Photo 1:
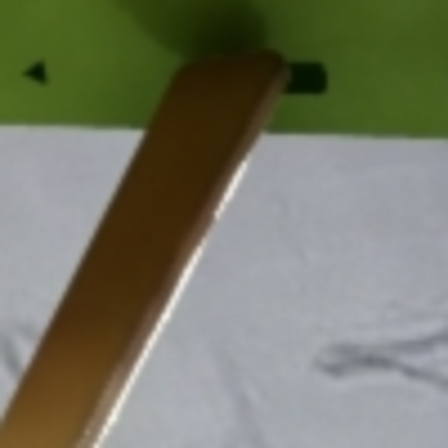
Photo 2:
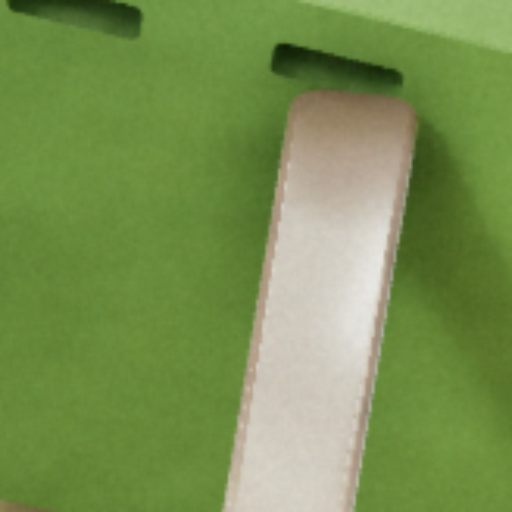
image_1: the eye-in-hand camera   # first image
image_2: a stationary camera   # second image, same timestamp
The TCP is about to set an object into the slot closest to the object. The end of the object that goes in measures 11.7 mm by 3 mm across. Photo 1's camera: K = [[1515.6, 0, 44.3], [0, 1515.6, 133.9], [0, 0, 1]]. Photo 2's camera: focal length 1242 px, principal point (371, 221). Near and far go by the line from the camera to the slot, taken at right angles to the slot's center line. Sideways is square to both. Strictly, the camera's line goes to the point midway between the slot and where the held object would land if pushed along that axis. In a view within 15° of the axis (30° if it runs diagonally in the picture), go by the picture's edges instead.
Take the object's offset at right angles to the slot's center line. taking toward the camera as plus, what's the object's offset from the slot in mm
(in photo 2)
-2.2 mm

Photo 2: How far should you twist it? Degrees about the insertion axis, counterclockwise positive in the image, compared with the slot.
-10

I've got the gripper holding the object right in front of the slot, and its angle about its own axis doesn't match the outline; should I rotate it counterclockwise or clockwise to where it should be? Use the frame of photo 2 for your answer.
Rotate it 10° clockwise.

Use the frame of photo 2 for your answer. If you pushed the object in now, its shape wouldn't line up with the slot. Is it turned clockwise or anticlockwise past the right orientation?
It's turned anticlockwise past it.

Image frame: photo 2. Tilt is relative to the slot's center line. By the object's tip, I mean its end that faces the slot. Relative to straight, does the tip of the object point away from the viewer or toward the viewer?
away

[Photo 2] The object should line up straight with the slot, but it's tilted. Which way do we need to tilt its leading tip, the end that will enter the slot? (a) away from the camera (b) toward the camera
b

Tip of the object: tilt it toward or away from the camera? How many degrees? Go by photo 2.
Toward, 2°

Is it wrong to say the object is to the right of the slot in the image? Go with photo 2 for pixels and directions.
No
